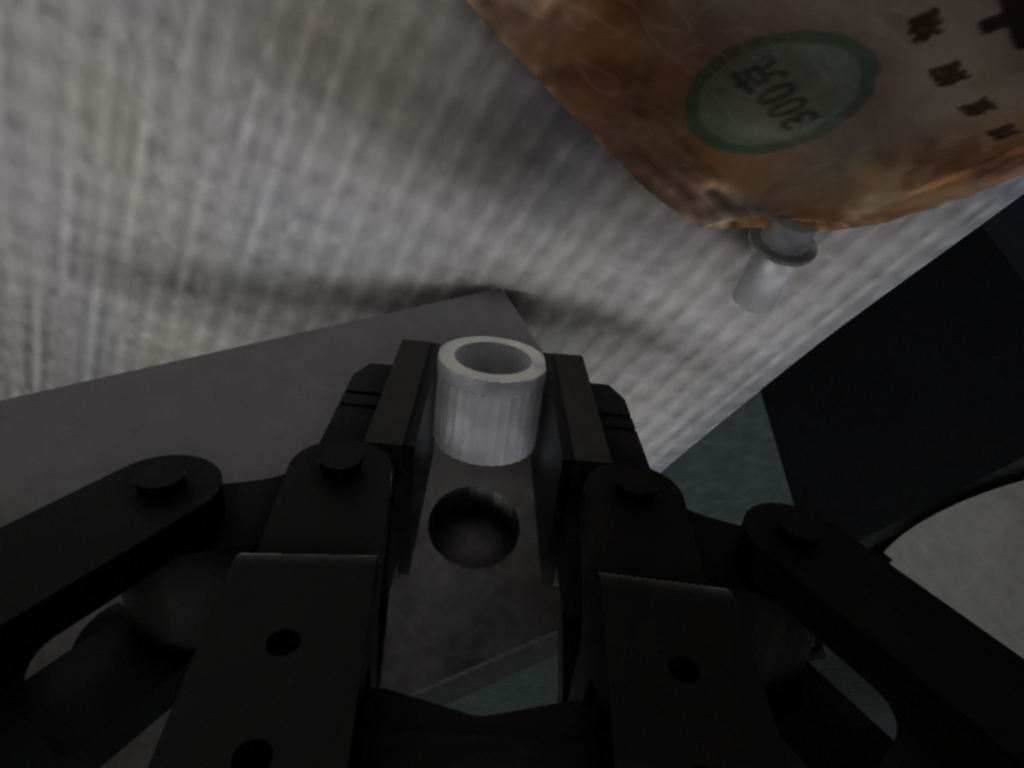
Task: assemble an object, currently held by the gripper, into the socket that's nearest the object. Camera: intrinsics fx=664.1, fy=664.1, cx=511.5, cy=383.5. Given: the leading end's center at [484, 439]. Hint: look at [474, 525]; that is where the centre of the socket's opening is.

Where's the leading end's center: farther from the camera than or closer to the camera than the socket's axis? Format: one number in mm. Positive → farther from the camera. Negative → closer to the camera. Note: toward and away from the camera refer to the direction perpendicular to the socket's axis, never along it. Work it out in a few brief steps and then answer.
Leading end at [484, 439], socket at [474, 525]
Gap along the axis ≈ 31.2 mm
Pushed straight in, it lands at [474, 525]
Its miss has a component of 0.1 px closer to the camera
Scale that way ≈ 4.08 px/mm
Offset = 0.1 / 4.08 = 0.0 mm
Answer: 0.0
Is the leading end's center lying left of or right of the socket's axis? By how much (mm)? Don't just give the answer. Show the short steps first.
Leading end at [484, 439], socket at [474, 525]
Gap along the axis ≈ 31.2 mm
Pushed straight in, it lands at [474, 525]
Its miss has a component of 0.4 px right
Scale that way ≈ 4.59 px/mm
Offset = 0.4 / 4.59 = 0.1 mm
Answer: right, 0.1 mm
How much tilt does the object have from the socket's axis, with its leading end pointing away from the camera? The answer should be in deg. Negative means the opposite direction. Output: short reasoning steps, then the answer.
If it were straight, the object would be seen about 37° from end-on
It's seen about 59° from end-on
Its rear end leans 59 - 37 = 22° farther from the camera, so its leading end points closer to the camera
Answer: -22
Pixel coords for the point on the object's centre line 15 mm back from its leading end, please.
[492, 365]
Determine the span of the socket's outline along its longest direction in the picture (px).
91 px
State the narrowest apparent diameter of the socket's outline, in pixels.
81 px
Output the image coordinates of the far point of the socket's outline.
[478, 486]
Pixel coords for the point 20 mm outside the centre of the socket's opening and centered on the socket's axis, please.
[479, 473]
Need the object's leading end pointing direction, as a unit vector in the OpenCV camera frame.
[-0.11, 0.89, 0.44]
